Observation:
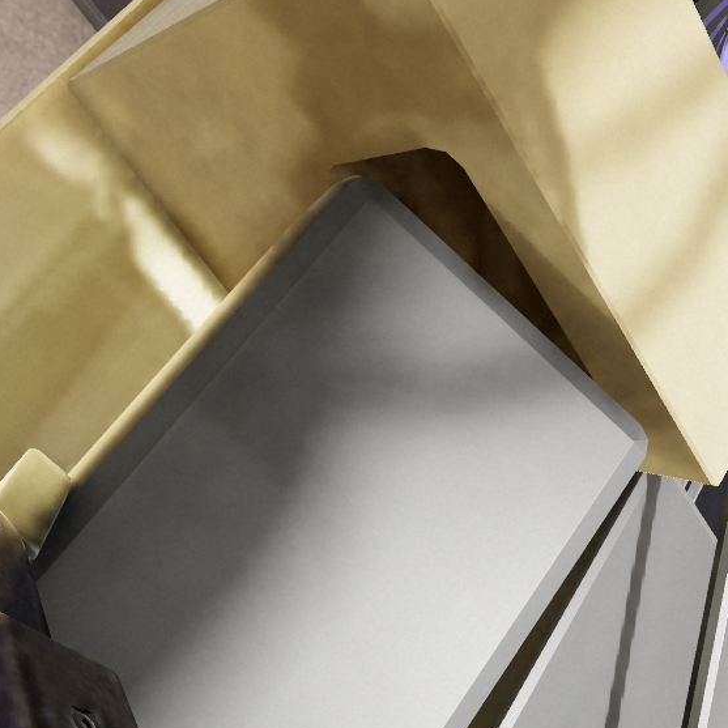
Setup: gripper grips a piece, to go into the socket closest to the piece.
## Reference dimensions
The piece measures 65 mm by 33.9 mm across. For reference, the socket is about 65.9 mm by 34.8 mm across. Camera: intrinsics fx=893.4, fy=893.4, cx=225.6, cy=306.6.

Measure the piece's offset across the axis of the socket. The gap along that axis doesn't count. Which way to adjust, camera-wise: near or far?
Far.

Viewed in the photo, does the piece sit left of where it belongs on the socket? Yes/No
No

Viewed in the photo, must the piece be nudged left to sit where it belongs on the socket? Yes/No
Yes

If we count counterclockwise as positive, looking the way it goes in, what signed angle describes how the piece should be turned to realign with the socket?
-21°

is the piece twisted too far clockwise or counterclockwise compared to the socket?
counterclockwise

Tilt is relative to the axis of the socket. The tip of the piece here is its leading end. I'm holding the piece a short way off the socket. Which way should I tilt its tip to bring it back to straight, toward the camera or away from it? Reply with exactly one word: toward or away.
away

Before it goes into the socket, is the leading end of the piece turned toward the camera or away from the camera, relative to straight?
toward

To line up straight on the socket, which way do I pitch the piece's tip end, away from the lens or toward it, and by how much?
Away from the lens, 5°
